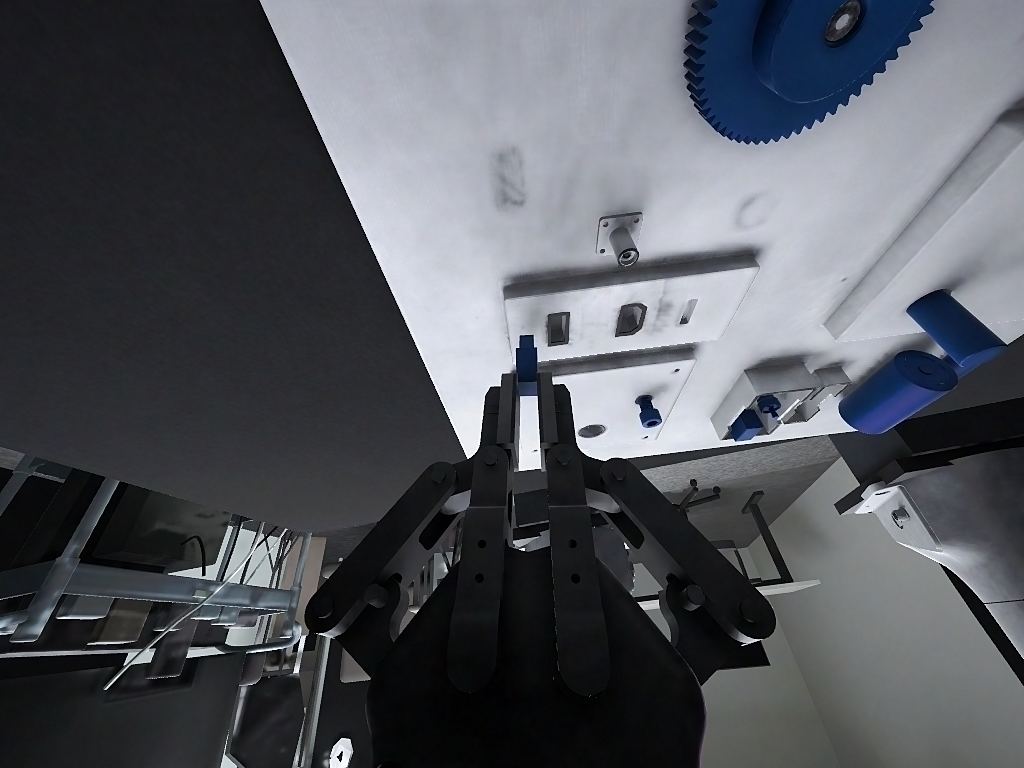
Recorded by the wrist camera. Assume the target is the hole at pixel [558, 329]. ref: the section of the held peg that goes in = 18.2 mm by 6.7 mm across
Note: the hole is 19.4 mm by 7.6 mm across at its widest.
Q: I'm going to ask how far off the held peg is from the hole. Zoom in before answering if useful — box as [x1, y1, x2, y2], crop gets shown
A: [450, 290, 590, 430]
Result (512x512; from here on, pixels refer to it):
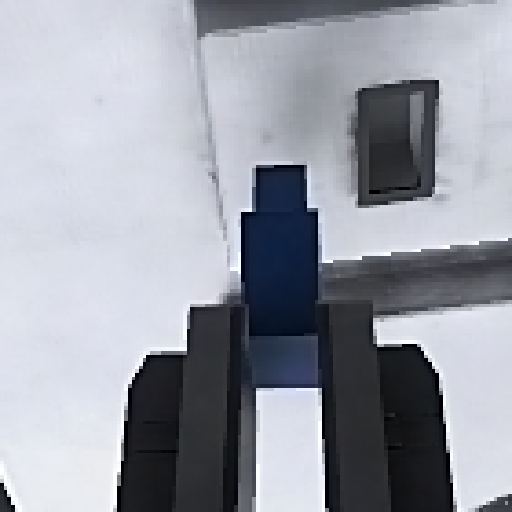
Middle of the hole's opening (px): (395, 145)
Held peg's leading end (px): (283, 216)
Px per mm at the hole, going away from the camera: 4.9
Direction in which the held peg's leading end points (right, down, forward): [0.03, -0.75, 0.66]
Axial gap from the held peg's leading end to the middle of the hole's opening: 11 mm
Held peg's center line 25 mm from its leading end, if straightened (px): (306, 370)
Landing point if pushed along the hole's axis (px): (274, 157)
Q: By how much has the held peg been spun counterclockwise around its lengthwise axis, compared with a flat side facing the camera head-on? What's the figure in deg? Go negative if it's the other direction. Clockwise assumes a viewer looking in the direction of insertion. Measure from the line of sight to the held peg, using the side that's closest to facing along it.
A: 3
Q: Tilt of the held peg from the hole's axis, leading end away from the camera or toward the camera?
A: Away
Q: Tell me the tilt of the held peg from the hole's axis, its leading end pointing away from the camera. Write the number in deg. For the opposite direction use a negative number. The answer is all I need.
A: 7
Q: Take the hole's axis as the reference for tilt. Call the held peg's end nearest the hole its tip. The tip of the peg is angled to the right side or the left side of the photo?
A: It is angled to the right side.
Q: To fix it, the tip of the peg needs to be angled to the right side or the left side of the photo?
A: It needs to be angled to the left side.
